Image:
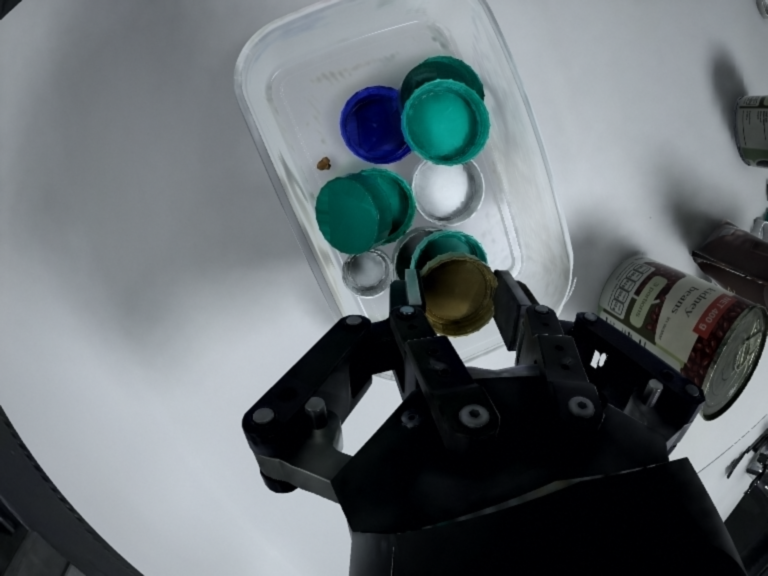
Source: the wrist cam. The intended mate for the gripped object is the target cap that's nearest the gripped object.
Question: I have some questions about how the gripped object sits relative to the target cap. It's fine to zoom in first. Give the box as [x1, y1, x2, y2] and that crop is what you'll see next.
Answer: [370, 200, 550, 380]
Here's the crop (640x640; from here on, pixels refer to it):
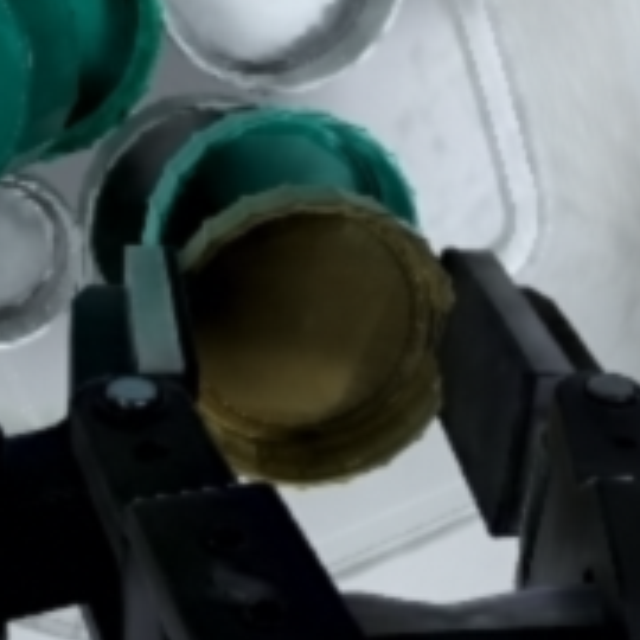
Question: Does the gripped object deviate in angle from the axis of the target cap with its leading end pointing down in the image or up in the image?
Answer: Up
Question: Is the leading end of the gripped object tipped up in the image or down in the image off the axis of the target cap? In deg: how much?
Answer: Up, 3°
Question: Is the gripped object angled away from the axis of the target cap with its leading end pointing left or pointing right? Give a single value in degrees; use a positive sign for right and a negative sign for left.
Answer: 7
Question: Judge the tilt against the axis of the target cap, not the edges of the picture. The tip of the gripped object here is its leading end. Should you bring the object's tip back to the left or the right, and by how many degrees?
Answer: The left, 7°
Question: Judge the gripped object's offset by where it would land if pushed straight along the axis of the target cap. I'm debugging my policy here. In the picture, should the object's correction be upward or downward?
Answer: Upward
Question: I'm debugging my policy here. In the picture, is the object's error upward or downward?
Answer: Downward
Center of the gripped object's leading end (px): [299, 319]
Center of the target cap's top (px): [291, 253]
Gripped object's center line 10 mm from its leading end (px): [311, 348]
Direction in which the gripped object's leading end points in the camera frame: [0.03, -0.37, 0.93]
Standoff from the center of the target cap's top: 11.3 mm
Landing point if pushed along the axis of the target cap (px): [277, 294]
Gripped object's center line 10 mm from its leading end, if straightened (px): [321, 345]
